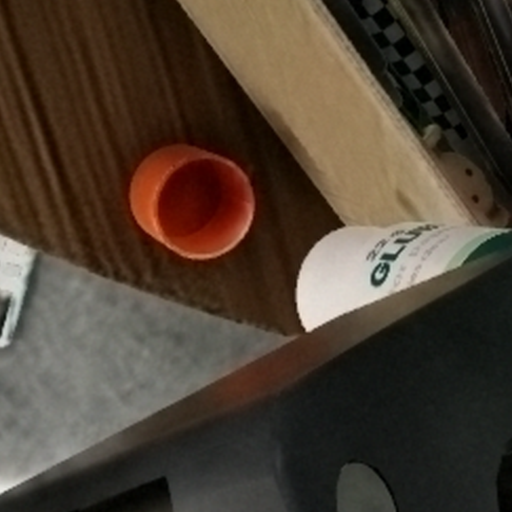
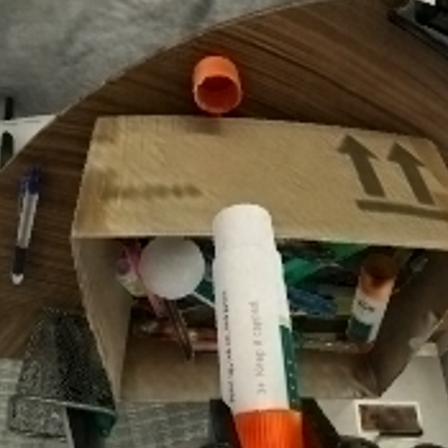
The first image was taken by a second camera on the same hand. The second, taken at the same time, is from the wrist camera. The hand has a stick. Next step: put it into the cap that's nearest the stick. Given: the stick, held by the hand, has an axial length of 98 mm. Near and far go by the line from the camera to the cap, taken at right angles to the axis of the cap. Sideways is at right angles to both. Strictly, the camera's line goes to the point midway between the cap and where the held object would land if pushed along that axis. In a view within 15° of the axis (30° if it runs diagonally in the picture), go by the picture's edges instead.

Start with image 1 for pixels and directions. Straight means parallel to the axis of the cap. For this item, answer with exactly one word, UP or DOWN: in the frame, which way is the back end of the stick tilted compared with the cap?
UP
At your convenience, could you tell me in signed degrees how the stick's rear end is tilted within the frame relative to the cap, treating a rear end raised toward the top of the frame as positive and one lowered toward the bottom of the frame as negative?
+8°
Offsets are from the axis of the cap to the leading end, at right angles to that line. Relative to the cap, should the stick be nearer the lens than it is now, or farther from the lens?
Farther
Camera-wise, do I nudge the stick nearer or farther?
farther
